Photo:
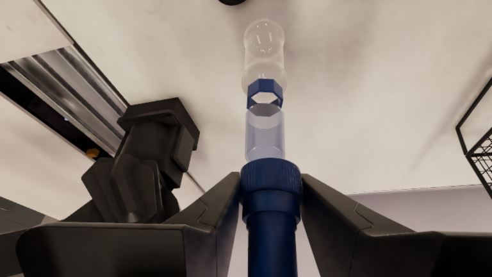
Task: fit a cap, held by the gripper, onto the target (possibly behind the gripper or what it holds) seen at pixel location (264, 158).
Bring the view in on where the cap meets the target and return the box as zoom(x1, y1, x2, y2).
zoom(190, 77, 390, 277)
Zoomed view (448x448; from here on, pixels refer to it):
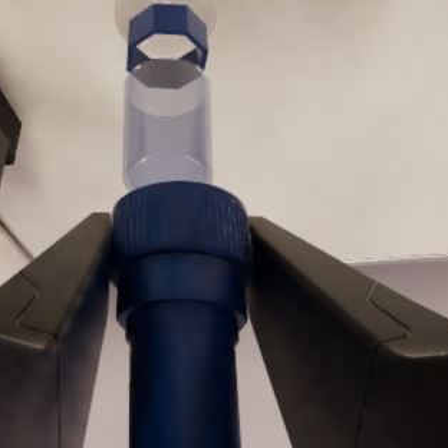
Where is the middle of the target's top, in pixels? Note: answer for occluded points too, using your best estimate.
(167, 181)
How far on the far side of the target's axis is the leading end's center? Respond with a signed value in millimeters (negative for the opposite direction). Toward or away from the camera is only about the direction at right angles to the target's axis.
-2.4
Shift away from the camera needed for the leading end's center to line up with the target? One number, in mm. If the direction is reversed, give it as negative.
2.4
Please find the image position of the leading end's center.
(178, 217)
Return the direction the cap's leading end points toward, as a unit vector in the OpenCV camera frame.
[0.04, -0.78, 0.63]
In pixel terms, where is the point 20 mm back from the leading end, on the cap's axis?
(181, 312)
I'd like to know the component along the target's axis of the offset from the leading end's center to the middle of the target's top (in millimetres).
10.6
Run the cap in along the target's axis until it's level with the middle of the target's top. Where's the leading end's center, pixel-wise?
(177, 175)
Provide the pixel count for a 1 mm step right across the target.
4.5
